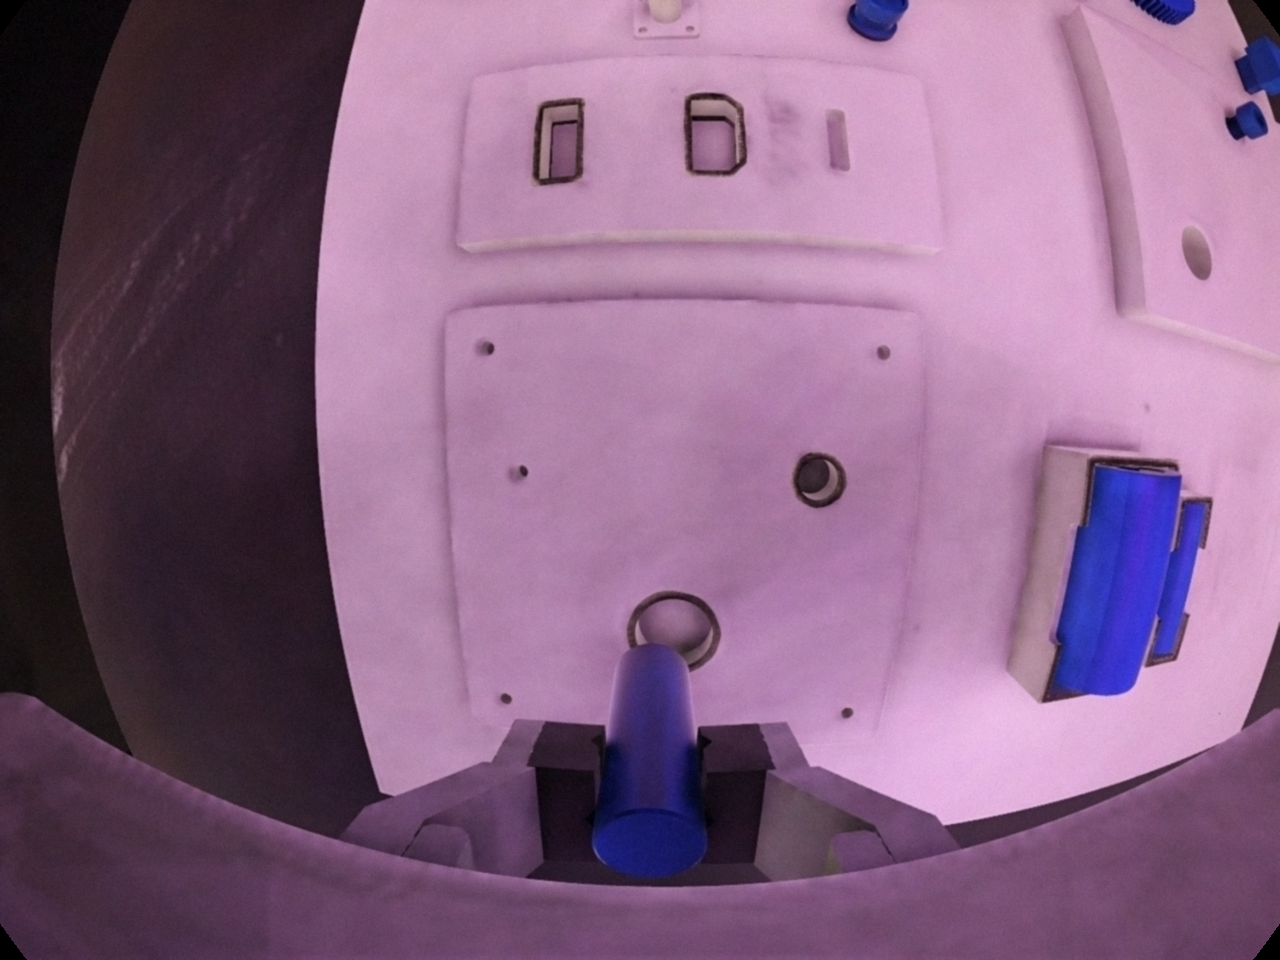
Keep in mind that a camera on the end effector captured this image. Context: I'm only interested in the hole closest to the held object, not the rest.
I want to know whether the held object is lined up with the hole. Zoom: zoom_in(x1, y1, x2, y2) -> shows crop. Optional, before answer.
zoom_in(490, 510, 880, 900)
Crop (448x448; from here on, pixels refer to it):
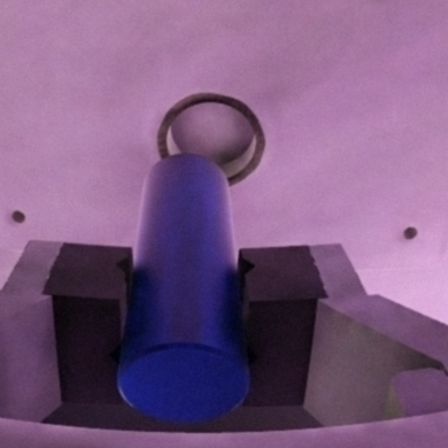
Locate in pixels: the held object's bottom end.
x=186, y=189
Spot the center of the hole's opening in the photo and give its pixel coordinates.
x=211, y=143
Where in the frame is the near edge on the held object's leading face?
x=191, y=152
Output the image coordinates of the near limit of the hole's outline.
x=216, y=102
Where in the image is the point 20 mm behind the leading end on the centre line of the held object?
x=185, y=251
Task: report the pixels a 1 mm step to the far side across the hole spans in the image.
4.3
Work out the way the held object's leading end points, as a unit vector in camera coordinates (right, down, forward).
[0.03, -0.18, 0.98]
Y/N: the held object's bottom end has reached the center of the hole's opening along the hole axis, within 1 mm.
No
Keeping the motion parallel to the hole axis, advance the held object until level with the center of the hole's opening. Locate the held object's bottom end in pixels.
x=192, y=154
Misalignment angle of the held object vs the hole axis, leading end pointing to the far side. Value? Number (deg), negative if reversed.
-0.8
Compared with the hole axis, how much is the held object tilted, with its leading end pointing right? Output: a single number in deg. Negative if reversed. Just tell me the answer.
-4.5
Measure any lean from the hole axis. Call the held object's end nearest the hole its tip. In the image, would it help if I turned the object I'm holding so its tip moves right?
Yes
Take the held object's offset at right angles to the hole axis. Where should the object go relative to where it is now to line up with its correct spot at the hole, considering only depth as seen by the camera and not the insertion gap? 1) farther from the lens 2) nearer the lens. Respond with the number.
2
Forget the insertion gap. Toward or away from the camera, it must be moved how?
Toward the camera
